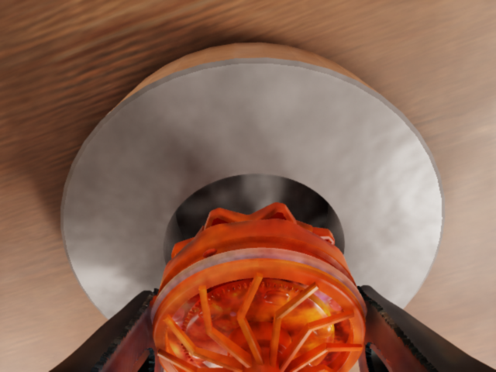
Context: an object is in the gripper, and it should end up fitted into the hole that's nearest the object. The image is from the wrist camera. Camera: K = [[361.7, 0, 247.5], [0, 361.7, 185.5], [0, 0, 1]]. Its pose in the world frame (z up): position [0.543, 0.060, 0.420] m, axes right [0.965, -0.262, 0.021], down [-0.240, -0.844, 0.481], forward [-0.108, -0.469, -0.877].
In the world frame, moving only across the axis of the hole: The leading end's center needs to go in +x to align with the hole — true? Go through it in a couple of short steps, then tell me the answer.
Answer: Move right ≈ -0.2 mm, along [0.98, -0.21, 0.00]
Move away from the camera ≈ -3.8 mm, along [-0.21, -0.98, 0.00]
x: -0.2 × 0.98 + -3.8 × -0.21 = 0.6 mm
Answer: Yes

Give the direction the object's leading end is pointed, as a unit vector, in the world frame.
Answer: [0.01, 0.02, -1.00]

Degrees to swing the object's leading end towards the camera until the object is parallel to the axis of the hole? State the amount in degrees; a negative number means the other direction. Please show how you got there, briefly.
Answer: Leading end at (255, 272)
20 mm back along its center line: (258, 330)
If it were straight, that would be at (259, 328)
The difference has a component of 1.3 px away from the camera
At about 2.83 px/mm, that's 1.3 / 2.83 = 0.5 mm
Its tail end leans asin(0.5 / 20) = 1° that way, so its leading end points towards the camera
Answer: -1

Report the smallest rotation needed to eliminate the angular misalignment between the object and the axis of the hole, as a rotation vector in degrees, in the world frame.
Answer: [-1, 1, 0]

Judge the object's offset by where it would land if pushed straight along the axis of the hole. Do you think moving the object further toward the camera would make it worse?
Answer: No

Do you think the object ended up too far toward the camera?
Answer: No

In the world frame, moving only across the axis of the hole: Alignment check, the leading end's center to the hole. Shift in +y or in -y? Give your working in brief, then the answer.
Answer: Move right ≈ -0.2 mm, along [0.98, -0.21, 0.00]
Move away from the camera ≈ -3.8 mm, along [-0.21, -0.98, 0.00]
y: -0.2 × -0.21 + -3.8 × -0.98 = 3.8 mm
Answer: +y
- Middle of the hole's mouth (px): (254, 254)
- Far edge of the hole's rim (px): (257, 317)
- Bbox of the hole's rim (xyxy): [164, 173, 344, 317]
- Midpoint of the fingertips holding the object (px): (257, 305)
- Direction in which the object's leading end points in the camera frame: [-0.01, -0.50, 0.87]
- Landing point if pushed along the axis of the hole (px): (255, 264)
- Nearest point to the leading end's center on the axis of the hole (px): (254, 261)
